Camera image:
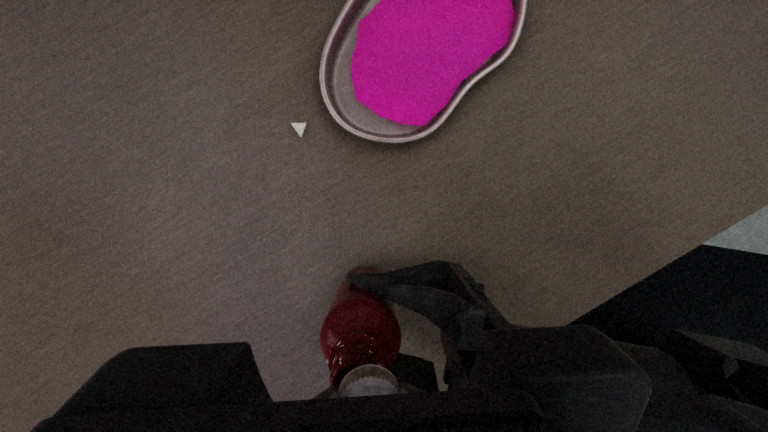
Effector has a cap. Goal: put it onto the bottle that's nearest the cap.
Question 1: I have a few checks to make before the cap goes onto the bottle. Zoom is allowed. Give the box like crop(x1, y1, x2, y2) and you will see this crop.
crop(310, 312, 430, 432)
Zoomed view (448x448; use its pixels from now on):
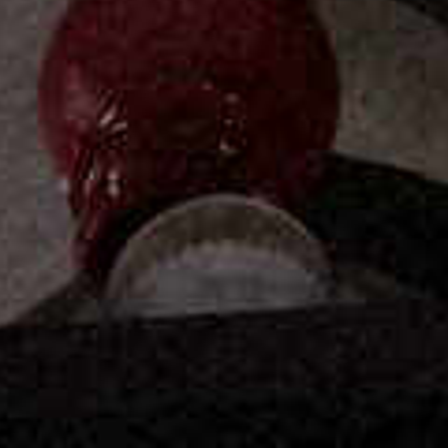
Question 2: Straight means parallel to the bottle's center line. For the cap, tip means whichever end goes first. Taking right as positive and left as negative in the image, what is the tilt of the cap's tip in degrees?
-3°
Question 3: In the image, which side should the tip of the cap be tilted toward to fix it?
Right
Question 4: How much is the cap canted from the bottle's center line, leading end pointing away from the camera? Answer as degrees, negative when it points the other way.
2
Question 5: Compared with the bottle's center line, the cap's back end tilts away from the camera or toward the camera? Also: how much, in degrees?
Toward, 2°
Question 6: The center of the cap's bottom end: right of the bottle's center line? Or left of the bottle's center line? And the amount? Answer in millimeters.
Right, 7 mm
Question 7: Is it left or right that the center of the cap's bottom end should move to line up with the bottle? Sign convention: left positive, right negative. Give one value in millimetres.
7
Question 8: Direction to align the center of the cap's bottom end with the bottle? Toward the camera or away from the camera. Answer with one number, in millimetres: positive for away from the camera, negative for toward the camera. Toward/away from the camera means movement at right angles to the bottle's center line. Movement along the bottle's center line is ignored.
-2
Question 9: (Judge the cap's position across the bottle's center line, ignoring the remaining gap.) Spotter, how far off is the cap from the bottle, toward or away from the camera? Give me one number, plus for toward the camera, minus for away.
-2 mm
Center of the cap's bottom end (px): [220, 306]
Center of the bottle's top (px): [170, 273]
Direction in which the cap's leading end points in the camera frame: [-0.09, -0.05, 0.99]
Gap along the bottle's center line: 3 mm
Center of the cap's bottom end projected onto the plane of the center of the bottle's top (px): [220, 291]
